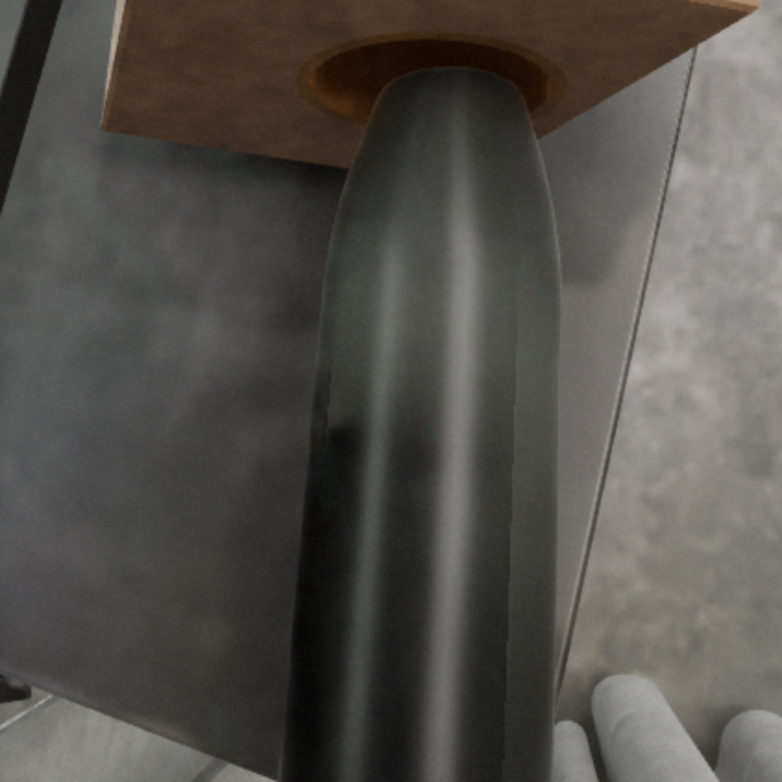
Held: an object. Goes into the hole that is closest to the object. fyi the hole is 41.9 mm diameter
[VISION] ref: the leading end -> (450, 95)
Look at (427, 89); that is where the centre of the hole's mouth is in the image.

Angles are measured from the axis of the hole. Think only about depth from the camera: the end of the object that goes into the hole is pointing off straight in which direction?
Away from the camera

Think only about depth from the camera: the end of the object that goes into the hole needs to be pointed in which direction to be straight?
Toward the camera

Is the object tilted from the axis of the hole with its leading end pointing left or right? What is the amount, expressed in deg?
Left, 0.2°
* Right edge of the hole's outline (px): (551, 92)
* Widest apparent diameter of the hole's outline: 240 px
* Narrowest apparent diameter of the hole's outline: 90 px
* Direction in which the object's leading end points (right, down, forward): [0.11, -0.96, 0.25]
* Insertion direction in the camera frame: [0.10, -0.98, 0.18]
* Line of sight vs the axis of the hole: 68.1°
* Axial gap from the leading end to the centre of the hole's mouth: 1.1 mm
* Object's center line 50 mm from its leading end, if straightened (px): (433, 378)
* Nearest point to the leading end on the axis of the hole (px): (427, 96)
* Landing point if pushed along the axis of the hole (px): (450, 89)
